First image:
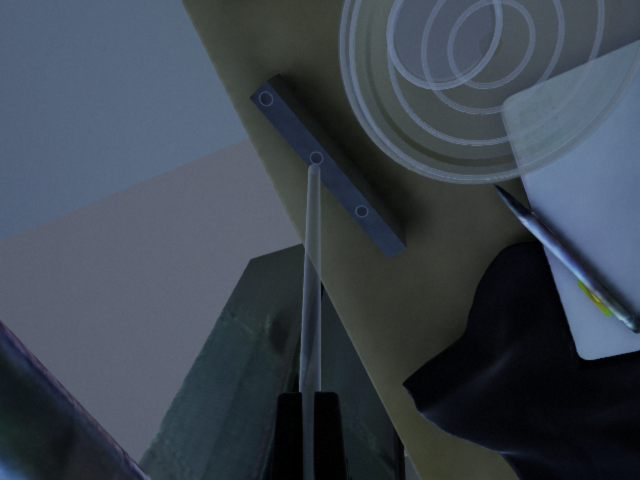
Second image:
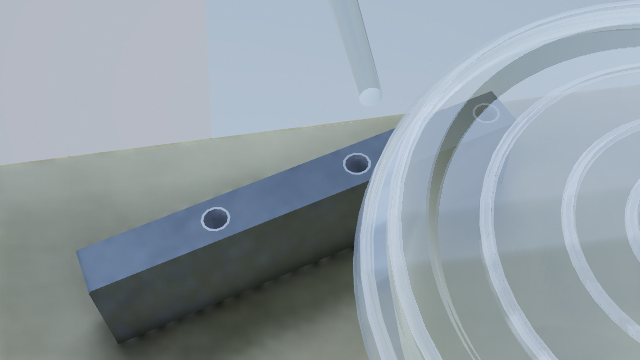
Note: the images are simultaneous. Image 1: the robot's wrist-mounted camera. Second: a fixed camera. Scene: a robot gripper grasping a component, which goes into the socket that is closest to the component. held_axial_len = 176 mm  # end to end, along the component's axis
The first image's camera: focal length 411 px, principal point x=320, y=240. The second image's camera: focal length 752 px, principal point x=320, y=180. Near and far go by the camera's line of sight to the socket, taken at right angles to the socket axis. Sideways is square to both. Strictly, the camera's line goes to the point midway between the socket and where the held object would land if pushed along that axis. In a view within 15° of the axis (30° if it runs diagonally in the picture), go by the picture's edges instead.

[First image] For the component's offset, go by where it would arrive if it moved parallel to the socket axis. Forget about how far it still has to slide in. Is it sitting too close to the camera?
Yes
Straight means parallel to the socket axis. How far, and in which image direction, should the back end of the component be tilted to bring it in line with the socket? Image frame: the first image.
10.5° to the left
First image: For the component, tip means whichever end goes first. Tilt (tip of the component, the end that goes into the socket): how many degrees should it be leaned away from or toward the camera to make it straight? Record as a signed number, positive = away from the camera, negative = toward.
5.9°
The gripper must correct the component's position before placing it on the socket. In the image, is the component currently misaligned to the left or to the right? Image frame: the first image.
To the right
